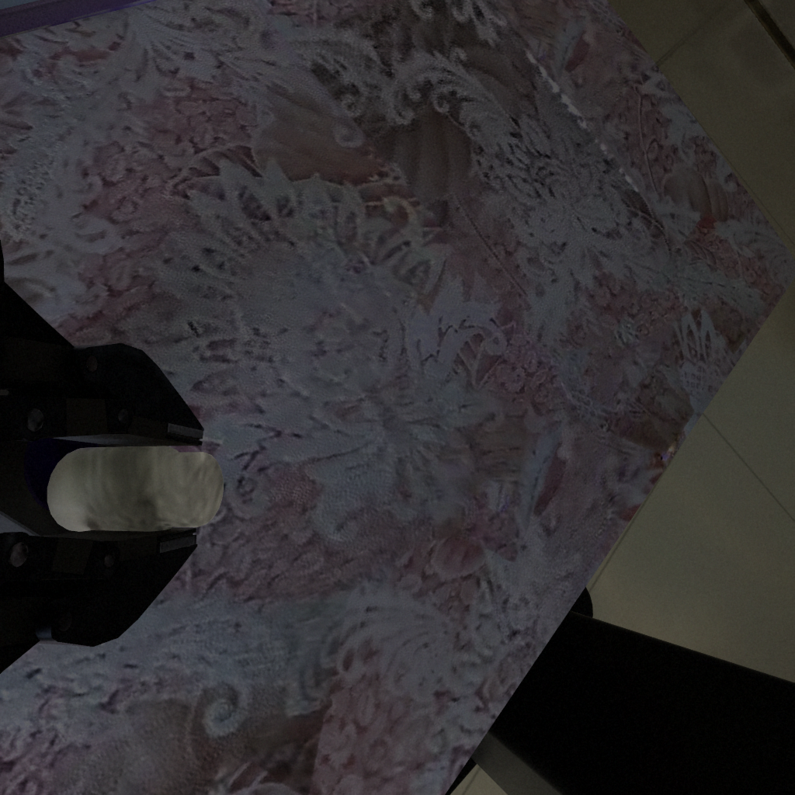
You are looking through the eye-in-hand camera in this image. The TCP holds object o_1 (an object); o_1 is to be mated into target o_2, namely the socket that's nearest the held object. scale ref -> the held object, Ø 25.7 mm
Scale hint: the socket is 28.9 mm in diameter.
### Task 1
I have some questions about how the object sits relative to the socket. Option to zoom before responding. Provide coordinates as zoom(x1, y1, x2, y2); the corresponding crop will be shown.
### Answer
zoom(0, 280, 350, 630)
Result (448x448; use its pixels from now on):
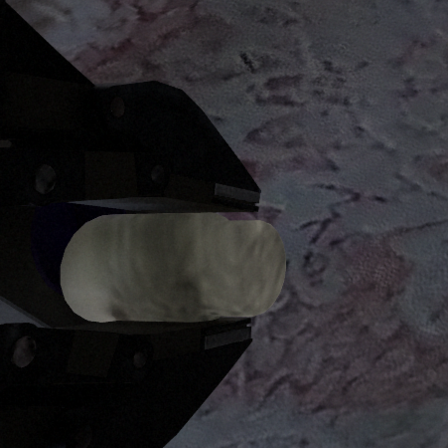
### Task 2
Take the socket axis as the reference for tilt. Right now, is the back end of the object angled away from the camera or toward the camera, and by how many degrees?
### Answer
Toward the camera, 7 degrees
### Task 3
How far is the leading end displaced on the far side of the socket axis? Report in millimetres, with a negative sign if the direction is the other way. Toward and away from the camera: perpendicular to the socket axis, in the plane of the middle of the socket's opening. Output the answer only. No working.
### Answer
+1.9
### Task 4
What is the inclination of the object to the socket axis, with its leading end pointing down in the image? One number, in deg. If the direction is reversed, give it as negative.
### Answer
-1
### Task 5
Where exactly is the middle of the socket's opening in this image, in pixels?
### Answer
(83, 231)
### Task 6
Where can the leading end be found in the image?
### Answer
(102, 267)
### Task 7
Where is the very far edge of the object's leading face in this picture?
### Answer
(142, 264)
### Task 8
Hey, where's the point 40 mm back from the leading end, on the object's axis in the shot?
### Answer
(248, 267)
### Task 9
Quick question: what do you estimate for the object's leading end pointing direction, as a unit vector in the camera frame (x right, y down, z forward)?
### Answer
[-0.98, 0.04, 0.21]
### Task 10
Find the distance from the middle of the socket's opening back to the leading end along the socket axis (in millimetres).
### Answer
3.9 mm
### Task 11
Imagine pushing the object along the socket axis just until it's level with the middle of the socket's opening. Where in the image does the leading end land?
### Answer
(87, 267)
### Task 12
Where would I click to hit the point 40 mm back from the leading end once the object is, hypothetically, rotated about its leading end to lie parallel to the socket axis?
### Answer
(259, 262)
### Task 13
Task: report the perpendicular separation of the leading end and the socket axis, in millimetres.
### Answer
9.0 mm
